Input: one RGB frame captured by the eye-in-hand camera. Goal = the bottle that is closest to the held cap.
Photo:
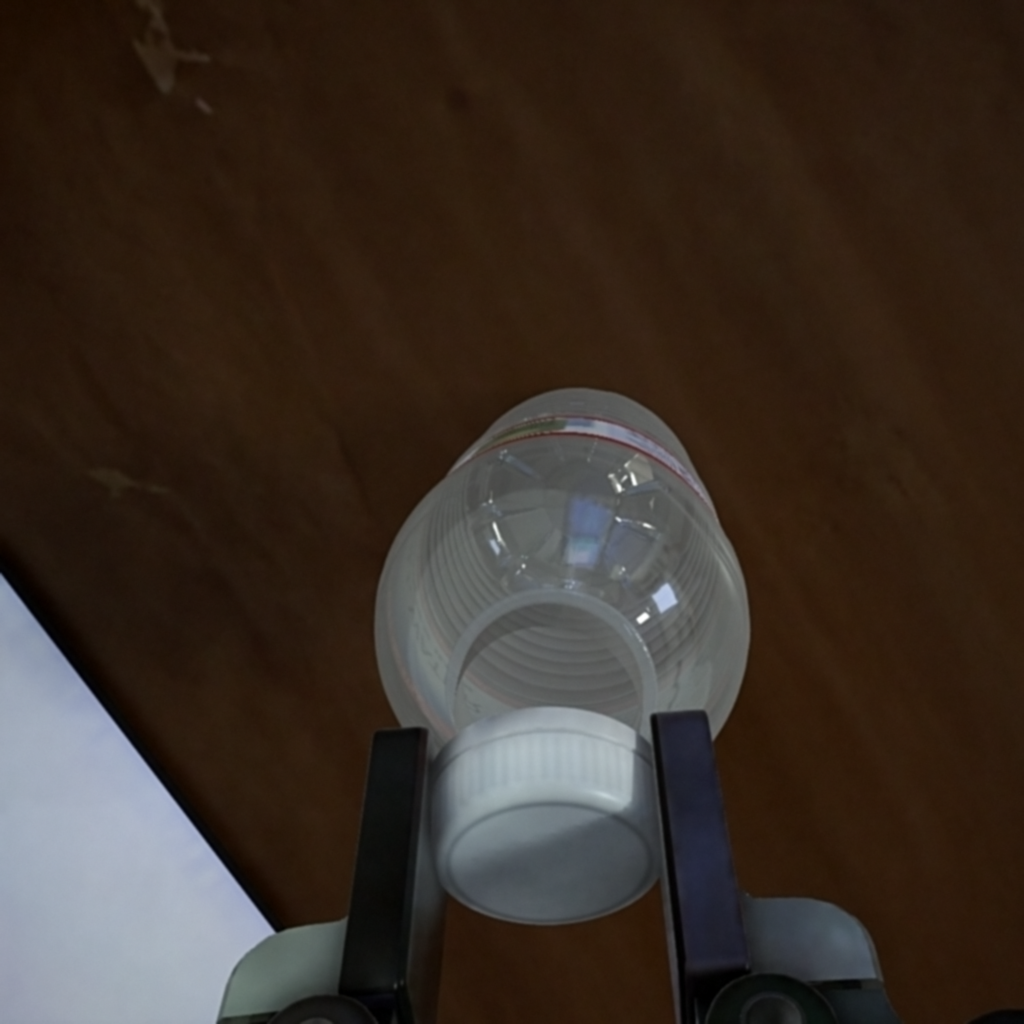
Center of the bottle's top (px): (546, 717)
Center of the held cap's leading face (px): (546, 782)
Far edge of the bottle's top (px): (533, 806)
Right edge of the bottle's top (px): (641, 732)
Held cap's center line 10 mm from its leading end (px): (548, 852)
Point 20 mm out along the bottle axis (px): (537, 774)
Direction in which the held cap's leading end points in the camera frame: [-0.01, -0.65, 0.76]
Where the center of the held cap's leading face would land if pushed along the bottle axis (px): (550, 752)

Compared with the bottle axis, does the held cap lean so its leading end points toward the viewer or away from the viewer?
Toward

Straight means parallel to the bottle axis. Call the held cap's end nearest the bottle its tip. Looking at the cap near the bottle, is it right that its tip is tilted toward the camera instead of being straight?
Yes

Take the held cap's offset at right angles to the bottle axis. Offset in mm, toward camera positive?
-4.7 mm

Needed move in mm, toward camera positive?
4.7 mm

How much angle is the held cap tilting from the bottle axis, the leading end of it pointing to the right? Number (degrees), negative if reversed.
-8

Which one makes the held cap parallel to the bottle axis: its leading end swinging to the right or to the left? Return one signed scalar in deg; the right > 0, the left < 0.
8
